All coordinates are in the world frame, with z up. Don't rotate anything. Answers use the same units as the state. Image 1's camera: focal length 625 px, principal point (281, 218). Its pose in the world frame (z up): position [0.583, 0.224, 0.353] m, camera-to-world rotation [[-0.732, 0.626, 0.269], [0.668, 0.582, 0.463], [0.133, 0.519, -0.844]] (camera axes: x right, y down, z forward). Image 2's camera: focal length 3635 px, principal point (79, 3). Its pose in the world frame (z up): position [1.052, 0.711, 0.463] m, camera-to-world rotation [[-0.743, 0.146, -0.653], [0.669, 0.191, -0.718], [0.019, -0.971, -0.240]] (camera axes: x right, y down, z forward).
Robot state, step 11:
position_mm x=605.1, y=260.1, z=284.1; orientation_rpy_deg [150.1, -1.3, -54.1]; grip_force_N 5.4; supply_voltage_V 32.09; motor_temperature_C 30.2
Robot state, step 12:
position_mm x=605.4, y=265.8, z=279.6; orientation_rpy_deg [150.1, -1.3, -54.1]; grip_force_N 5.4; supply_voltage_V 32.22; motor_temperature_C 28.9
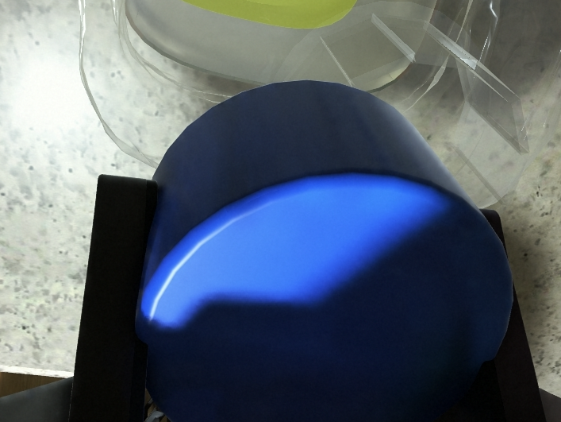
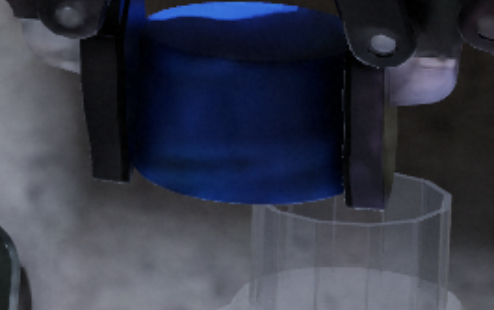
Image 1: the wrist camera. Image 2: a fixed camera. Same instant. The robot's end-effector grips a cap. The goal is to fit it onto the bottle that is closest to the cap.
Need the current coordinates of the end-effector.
x=605.4, y=265.8, z=279.6
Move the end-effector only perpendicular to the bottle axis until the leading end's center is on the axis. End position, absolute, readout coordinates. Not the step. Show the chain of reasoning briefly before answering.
Now at x=605.4, y=265.8, z=279.6
Move by x=-16.3, y=10.4, z=0.0
x: 605.4 - 16.3 = 589.1
y: 265.8 + 10.4 = 276.2
z: 279.6 + 0.0 = 279.6
Answer: x=589.1, y=276.2, z=279.6
